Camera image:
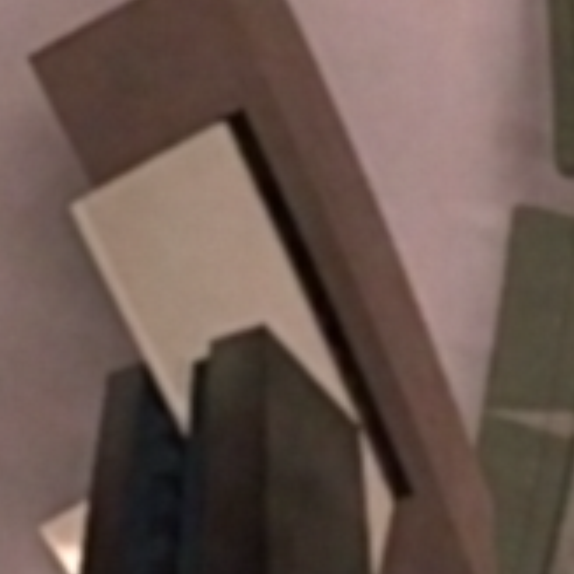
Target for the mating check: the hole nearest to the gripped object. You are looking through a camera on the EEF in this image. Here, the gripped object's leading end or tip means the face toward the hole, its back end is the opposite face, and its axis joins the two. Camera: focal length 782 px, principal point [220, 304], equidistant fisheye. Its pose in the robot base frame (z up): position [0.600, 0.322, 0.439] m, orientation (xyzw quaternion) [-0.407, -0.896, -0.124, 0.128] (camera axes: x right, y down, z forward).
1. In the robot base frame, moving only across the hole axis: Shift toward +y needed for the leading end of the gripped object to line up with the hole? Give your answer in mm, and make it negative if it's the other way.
1.6
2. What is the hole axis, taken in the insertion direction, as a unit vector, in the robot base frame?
[-0.59, 0.18, -0.79]
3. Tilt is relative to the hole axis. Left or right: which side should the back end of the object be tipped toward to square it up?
Right
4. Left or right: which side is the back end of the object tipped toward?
Left
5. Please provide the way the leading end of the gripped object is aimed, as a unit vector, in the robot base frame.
[-0.61, 0.23, -0.76]
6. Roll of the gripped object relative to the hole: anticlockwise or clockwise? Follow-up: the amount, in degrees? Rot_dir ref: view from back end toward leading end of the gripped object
0°
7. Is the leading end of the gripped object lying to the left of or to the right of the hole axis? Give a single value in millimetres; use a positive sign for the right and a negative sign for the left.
-1.6
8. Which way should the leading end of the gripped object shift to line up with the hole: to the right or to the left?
Right
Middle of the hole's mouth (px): [327, 325]
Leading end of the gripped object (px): [314, 329]
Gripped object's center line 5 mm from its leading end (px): [307, 346]
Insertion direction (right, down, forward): [0.24, -0.42, 0.87]
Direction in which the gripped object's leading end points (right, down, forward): [0.30, -0.40, 0.87]
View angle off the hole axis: 28°
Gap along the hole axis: 3.3 mm
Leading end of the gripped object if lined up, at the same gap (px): [324, 336]
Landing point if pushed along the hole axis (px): [317, 318]
